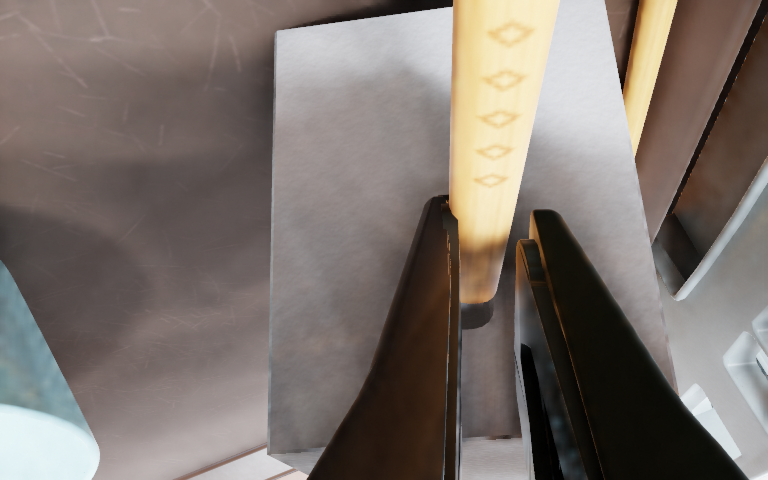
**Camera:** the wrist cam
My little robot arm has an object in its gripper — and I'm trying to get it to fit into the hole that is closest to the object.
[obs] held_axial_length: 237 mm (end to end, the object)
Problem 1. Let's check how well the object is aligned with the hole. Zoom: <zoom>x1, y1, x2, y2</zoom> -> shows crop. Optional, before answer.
<zoom>390, 200, 570, 380</zoom>
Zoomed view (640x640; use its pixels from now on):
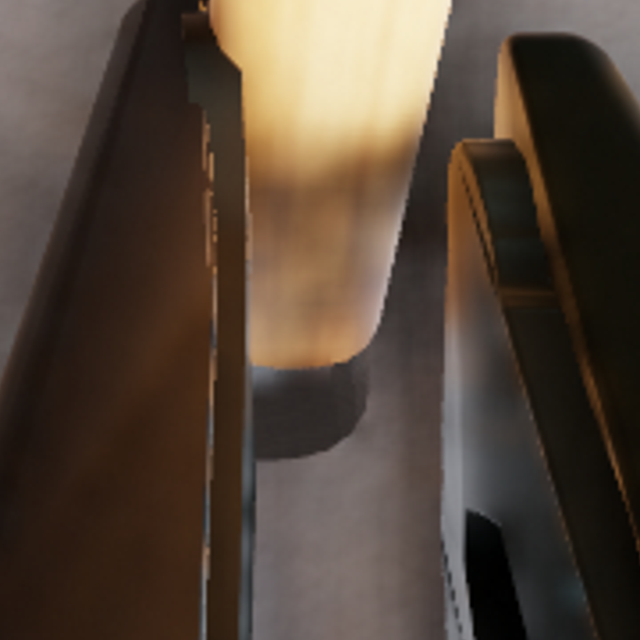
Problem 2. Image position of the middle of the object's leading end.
[291, 296]
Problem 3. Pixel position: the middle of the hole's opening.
[271, 366]
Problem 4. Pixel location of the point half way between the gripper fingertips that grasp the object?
[313, 141]
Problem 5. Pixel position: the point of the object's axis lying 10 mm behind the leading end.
[302, 206]
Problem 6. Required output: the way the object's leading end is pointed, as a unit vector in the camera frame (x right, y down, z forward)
[0.06, 0.39, 0.92]
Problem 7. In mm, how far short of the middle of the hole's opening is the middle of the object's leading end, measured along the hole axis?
2.7 mm
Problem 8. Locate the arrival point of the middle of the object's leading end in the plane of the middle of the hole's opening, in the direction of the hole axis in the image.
[295, 318]
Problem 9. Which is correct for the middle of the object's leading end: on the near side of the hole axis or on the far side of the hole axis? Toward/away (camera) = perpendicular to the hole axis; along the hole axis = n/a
far side
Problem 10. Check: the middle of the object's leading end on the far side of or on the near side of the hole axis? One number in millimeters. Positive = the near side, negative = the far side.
-1.9
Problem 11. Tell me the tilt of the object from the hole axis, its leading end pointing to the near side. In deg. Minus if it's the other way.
-1
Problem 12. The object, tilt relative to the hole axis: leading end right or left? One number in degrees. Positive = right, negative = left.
-5
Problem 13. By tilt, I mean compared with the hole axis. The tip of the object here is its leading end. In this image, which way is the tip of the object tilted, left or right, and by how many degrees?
Left, 5 degrees
